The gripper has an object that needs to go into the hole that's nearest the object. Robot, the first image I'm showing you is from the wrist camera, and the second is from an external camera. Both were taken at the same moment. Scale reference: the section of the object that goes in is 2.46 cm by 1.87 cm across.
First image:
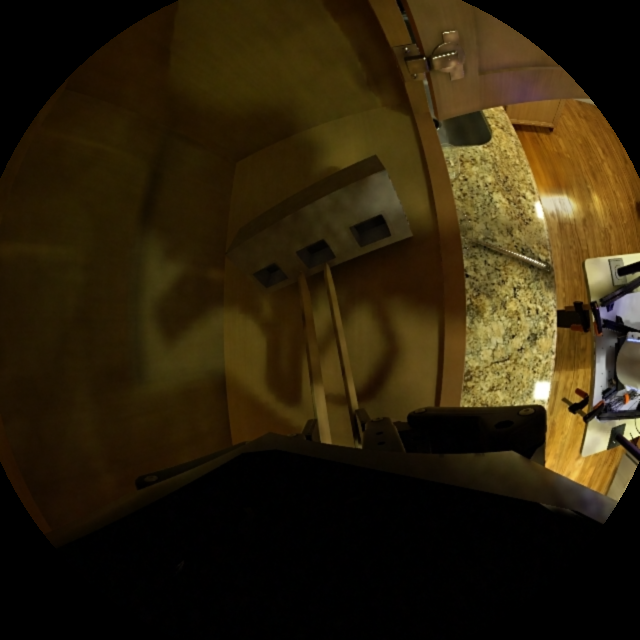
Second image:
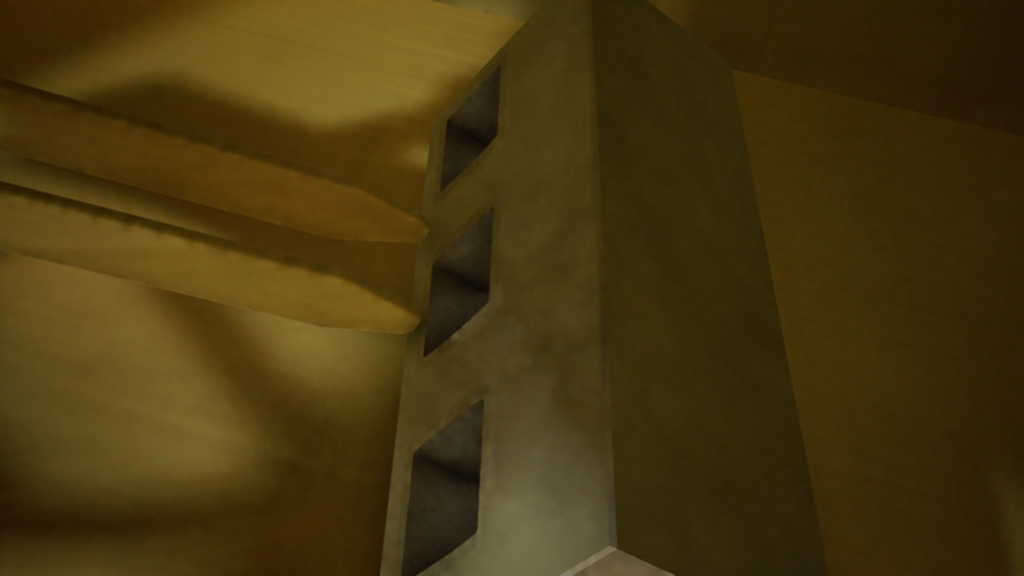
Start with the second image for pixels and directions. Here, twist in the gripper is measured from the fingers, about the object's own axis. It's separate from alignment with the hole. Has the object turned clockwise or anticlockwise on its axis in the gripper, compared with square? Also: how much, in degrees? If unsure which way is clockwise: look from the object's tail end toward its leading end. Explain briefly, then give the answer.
Across its leading end, its midline runs from (417, 327) to (425, 226)
Square in the fingers, that would run from (412, 332) to (430, 220)
So it's rolled about 14° anticlockwise
Answer: 14° anticlockwise
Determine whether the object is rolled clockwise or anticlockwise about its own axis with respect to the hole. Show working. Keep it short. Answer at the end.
Across its leading end, its midline runs from (417, 327) to (425, 226)
Matched to the hole, that would run from (420, 322) to (422, 231)
So it's rolled about 9° clockwise
Answer: Clockwise
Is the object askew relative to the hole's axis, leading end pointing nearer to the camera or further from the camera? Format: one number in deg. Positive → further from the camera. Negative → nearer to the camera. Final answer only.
-7
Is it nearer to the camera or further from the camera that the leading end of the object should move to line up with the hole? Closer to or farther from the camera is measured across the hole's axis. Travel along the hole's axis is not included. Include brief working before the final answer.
The second image: leading end at (421, 275), hole at (458, 281)
The first image: leading end at (313, 268), hole at (315, 254)
Let g be the gap along the axis, d the offset away from the second image's camera, and s the offset downward in the second image
s ≈ 2.5 mm
In the second image it looks 7.1 mm out along the axis: 0.92 g + 0.4 d = 7.1
In the first image it looks 11.8 mm out along the axis: 0.6 g + 0.78 d + 0.17 s = 11.8
Solving: g = 2.1 mm, d = 13.0 mm
Answer: Nearer
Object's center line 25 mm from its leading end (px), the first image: (318, 294)
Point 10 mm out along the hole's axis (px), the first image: (315, 262)
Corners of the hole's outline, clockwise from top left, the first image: (294, 252), (323, 238), (336, 257), (308, 269)
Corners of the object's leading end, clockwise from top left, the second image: (432, 216), (423, 318), (411, 335), (420, 235)
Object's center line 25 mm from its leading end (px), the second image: (300, 243)
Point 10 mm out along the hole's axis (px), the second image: (415, 257)
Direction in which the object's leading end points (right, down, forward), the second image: [0.91, 0.24, 0.33]
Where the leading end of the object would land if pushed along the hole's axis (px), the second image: (430, 280)
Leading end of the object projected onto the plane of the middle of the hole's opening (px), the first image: (314, 267)
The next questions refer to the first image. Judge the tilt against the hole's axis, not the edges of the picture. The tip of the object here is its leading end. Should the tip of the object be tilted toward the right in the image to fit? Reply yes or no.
yes
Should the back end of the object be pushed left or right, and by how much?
Left, 12°
